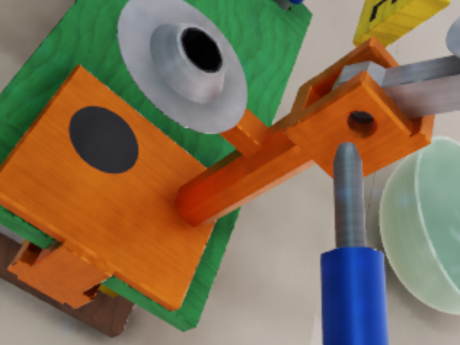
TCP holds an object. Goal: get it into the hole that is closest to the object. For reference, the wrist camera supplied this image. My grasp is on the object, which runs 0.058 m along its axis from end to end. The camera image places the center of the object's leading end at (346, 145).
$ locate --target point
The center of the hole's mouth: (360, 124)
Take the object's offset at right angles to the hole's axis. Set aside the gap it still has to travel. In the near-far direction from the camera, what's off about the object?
It's too near the camera.
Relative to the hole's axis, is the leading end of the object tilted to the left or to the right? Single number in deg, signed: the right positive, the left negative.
-15
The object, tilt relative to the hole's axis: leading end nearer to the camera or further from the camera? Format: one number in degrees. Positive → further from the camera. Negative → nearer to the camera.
-15
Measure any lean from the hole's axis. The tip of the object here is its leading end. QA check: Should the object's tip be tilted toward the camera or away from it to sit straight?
The tip should be tilted 15° away from the camera.
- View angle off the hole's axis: 42 degrees
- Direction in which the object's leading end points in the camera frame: [-0.02, -0.95, 0.31]
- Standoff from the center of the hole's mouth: 16 mm
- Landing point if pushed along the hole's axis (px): (360, 95)
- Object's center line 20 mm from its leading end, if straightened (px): (326, 218)
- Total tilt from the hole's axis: 21 degrees
